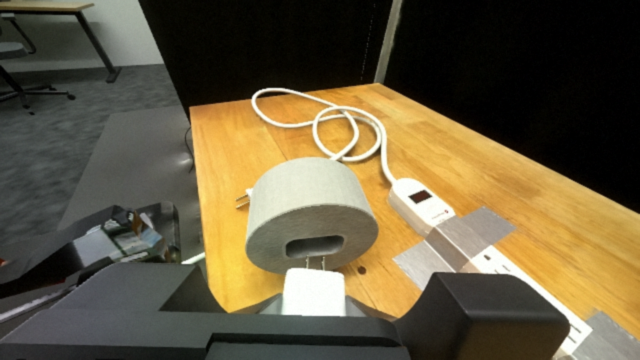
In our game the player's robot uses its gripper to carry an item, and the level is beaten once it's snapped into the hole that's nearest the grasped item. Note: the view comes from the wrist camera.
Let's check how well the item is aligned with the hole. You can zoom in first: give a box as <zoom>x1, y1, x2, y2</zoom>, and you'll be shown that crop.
<zoom>250, 210, 390, 350</zoom>
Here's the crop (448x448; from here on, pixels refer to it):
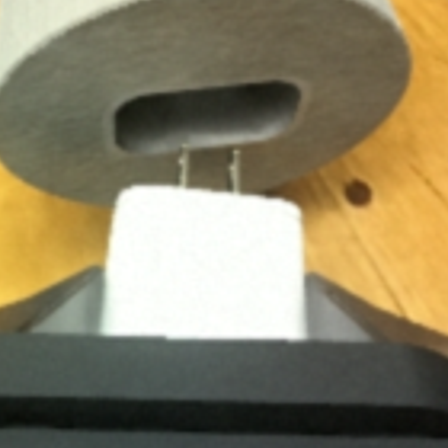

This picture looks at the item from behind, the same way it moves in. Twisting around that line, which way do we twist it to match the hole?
Counterclockwise.

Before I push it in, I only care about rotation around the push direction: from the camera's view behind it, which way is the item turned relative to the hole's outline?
Clockwise

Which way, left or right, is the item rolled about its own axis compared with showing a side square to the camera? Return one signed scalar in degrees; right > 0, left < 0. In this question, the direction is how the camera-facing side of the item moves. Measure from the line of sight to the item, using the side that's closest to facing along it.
11

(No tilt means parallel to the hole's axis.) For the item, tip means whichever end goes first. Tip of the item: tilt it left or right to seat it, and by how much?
Left by 11°

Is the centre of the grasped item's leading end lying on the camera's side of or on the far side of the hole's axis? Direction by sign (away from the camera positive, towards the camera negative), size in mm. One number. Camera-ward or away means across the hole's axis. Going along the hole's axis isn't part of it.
12.1

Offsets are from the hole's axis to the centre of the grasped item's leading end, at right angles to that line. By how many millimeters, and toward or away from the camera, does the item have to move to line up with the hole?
12.1 mm toward the camera.

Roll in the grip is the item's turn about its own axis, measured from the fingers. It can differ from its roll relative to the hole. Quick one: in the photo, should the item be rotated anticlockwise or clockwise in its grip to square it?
It should be rotated anticlockwise in its grip.

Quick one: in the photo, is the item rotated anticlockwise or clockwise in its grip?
It's rotated clockwise in its grip.
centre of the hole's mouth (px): (208, 119)
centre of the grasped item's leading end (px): (208, 147)
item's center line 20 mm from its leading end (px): (205, 231)
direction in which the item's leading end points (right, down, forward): [0.02, -0.70, 0.72]
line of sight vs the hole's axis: 62°
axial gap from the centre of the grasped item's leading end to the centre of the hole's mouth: 1.3 mm
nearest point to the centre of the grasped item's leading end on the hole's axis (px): (208, 124)
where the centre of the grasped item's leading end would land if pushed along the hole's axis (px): (208, 142)
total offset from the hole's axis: 12.1 mm
